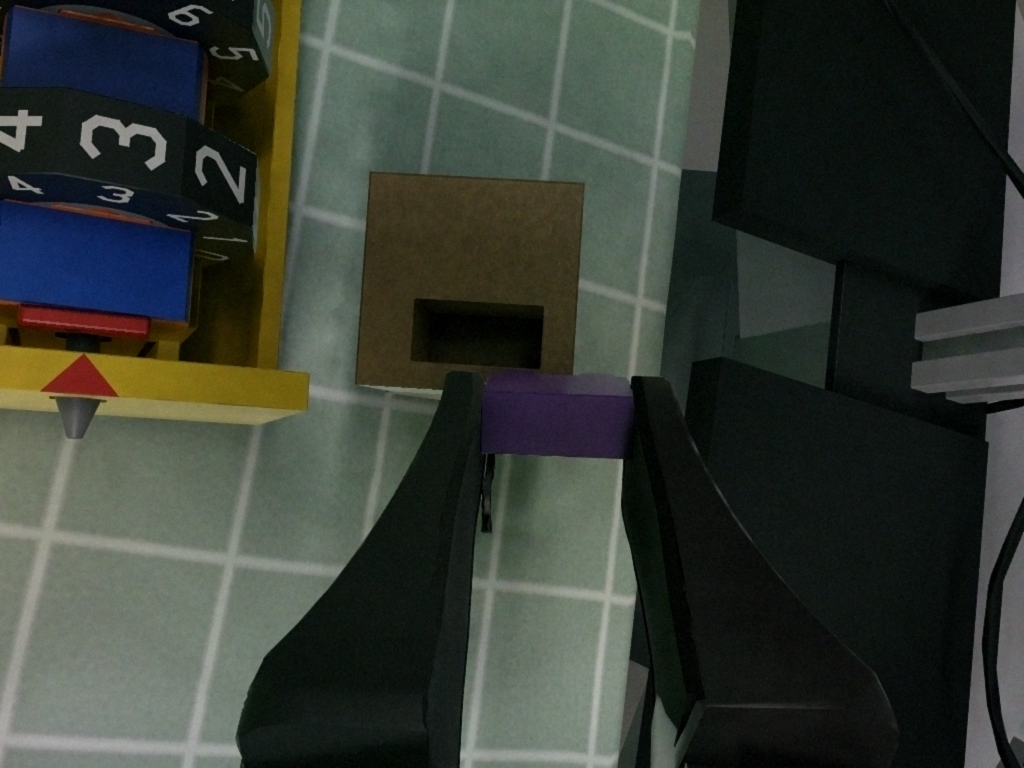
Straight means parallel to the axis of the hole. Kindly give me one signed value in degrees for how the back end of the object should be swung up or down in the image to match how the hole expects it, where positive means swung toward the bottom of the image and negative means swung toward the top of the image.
-12°

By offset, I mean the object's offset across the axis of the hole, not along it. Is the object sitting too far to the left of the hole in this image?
No

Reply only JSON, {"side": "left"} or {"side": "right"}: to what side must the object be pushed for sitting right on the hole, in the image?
{"side": "left"}

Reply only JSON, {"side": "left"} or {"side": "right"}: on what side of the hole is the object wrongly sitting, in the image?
{"side": "right"}

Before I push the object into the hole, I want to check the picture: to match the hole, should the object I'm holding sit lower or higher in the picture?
higher
